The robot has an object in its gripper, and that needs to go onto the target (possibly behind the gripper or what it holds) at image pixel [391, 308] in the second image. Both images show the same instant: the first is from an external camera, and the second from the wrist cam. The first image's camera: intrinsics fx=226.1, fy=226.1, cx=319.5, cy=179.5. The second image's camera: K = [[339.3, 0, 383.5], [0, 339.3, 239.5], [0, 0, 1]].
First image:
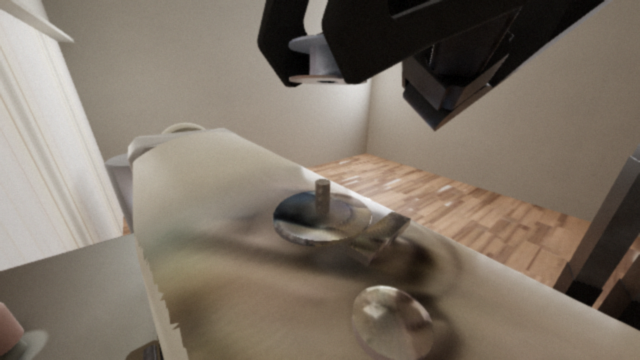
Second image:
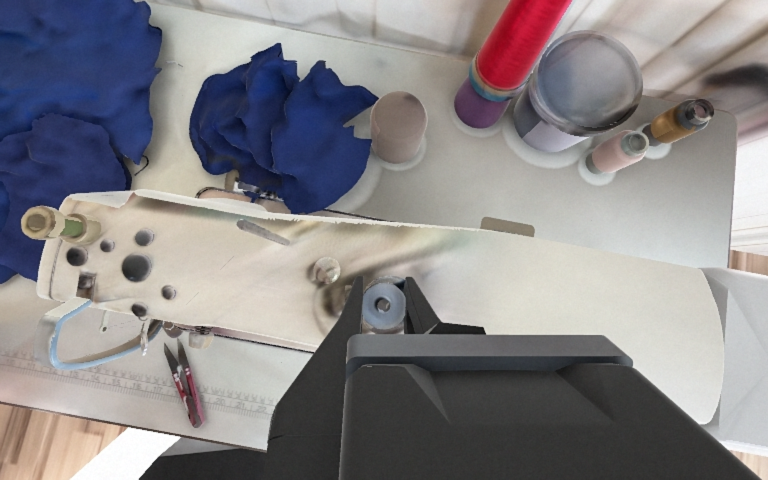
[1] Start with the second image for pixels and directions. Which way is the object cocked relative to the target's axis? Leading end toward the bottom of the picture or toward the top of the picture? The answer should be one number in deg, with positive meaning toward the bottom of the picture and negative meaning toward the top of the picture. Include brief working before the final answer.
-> Leading end at [382, 303]
10 mm back along its center line: [384, 306]
If it were straight, that would be at [383, 305]
The difference has a component of 1.4 px toward the bottom of the picture
At about 2.26 px/mm, that's 1.4 / 2.26 = 0.6 mm
Its back end leans asin(0.6 / 10) = 3° that way, so its leading end points toward the top of the picture
So: -3

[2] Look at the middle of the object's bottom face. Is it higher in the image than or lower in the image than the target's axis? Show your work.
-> Leading end at [382, 303], target at [391, 308]
Gap along the axis ≈ 33.2 mm
Pushed straight on, it lands at [381, 299]
Its miss has a component of 9.4 px toward the top of the picture
Scale that way ≈ 1.76 px/mm
Offset = 9.4 / 1.76 = 5.3 mm
So: higher

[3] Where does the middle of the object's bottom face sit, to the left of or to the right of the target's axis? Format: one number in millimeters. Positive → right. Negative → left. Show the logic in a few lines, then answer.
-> Leading end at [382, 303], target at [391, 308]
Gap along the axis ≈ 33.2 mm
Pushed straight on, it lands at [381, 299]
Its miss has a component of 10.4 px left
Scale that way ≈ 1.74 px/mm
Offset = 10.4 / 1.74 = 6.0 mm
So: -6.0
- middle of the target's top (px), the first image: [322, 181]
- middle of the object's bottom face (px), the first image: [327, 82]
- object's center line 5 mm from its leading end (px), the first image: [328, 61]
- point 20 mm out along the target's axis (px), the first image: [323, 125]
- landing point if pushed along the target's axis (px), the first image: [325, 191]
